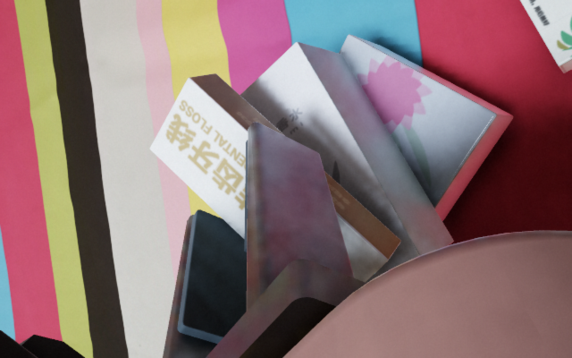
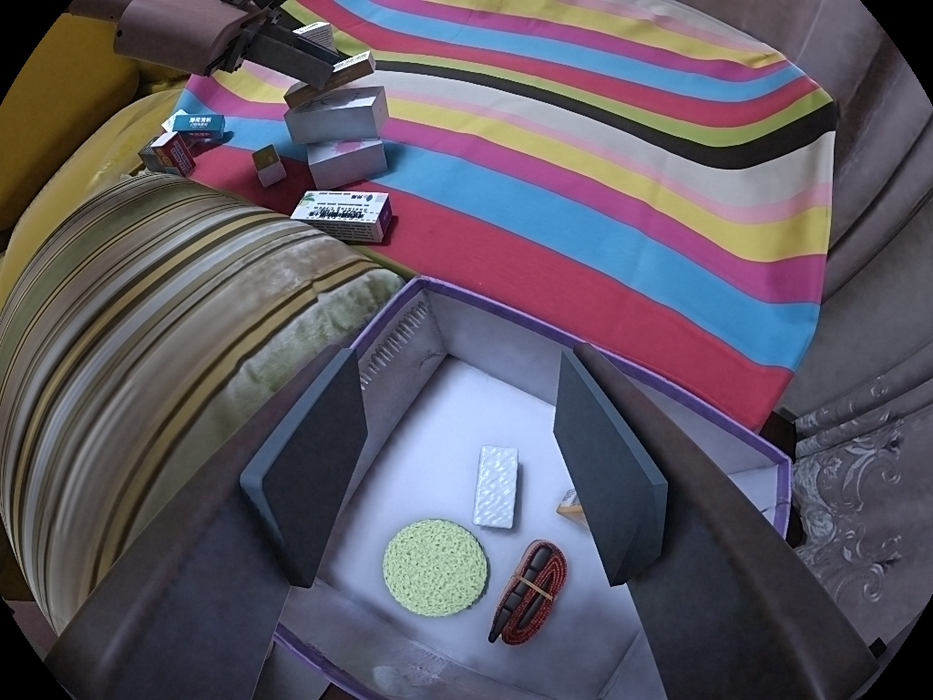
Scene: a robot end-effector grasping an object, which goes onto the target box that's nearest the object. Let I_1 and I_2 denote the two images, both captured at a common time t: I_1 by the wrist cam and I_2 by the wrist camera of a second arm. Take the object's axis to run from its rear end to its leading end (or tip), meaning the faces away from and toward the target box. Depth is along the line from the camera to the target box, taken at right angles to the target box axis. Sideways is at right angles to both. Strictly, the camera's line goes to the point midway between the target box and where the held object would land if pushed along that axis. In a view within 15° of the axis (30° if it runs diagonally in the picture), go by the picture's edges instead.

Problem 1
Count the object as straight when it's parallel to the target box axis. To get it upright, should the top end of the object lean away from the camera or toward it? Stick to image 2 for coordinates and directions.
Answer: toward
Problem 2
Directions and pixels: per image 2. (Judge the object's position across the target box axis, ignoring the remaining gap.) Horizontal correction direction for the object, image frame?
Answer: left
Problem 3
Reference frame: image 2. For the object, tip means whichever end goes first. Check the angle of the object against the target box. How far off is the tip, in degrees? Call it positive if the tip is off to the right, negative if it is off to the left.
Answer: +12°
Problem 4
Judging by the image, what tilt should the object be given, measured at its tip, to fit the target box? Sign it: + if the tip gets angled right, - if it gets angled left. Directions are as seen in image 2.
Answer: -12°
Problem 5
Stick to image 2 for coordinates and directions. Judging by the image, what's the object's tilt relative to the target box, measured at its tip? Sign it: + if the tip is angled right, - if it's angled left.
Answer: 12°
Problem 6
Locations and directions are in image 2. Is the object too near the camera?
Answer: No
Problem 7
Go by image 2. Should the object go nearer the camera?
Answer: Yes
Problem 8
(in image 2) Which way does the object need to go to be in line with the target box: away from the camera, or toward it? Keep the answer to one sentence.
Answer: It needs to go toward the camera.
